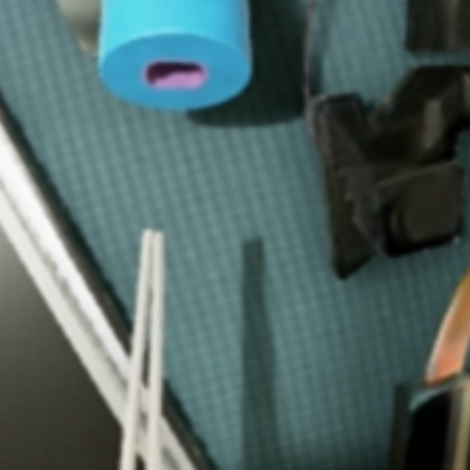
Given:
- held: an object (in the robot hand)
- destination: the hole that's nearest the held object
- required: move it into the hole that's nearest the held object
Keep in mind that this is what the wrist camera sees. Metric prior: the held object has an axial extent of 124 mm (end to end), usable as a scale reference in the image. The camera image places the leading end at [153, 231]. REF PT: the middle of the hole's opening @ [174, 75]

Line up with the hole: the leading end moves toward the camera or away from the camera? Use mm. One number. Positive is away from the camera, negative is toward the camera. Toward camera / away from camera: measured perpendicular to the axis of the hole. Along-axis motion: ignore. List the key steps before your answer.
Leading end at [153, 231], hole at [174, 75]
Gap along the axis ≈ 29.7 mm
Pushed straight in, it lands at [156, 83]
Its miss has a component of 8.8 px away from the camera
Scale that way ≈ 2.66 px/mm
Offset = 8.8 / 2.66 = 3.3 mm
Answer: -3.3
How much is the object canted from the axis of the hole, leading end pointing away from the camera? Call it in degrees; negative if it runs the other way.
-7
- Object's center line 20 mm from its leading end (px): [147, 346]
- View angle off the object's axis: 80 degrees
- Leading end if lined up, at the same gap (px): [173, 226]
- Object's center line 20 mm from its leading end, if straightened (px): [150, 345]
